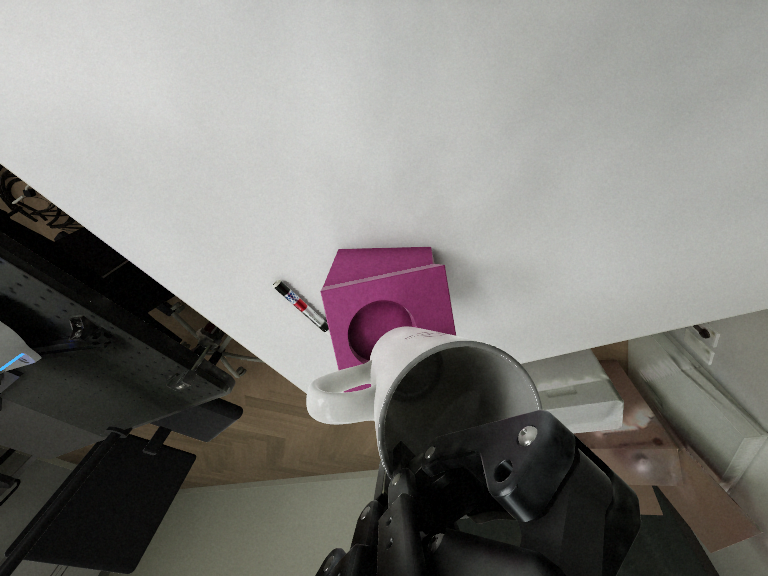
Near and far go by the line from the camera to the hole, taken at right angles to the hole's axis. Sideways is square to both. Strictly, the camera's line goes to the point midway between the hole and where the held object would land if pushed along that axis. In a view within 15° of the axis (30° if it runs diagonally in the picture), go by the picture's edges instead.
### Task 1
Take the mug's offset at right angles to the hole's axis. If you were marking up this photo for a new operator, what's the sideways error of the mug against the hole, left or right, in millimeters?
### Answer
Right, 5 mm
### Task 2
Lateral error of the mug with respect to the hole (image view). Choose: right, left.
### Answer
Right
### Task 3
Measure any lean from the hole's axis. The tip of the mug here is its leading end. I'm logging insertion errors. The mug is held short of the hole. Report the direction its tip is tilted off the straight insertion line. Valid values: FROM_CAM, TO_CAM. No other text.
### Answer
FROM_CAM
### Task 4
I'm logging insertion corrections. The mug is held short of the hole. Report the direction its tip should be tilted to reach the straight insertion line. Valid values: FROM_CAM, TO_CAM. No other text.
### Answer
TO_CAM
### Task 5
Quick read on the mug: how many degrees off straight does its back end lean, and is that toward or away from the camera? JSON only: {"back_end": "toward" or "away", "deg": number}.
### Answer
{"back_end": "toward", "deg": 7}
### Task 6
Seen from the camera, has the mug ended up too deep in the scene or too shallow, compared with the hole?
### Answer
Too deep
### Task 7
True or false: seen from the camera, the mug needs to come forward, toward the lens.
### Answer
True
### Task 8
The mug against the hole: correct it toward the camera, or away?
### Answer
toward the camera
